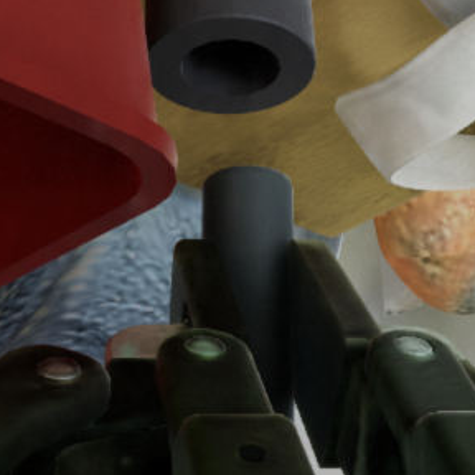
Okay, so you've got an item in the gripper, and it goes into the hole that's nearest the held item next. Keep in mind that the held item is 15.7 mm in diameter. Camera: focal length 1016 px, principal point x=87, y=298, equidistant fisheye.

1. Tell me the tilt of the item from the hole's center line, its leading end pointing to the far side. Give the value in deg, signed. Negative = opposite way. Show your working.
If it were straight, the item would be seen about 61° from end-on
It's seen about 69° from end-on
Its tail end leans 69 - 61 = 8° to the far side, so its leading end points to the near side
Answer: -8
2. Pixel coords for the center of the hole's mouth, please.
x=230, y=69
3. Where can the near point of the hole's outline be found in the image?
x=228, y=39
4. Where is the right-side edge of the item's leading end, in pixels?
x=292, y=178
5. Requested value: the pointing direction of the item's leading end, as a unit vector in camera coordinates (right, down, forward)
[0.04, -0.97, 0.24]
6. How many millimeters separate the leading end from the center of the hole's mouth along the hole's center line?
23.5 mm
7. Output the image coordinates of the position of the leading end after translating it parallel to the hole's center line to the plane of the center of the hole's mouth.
x=244, y=68
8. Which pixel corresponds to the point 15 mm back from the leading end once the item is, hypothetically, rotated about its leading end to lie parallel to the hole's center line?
x=249, y=256
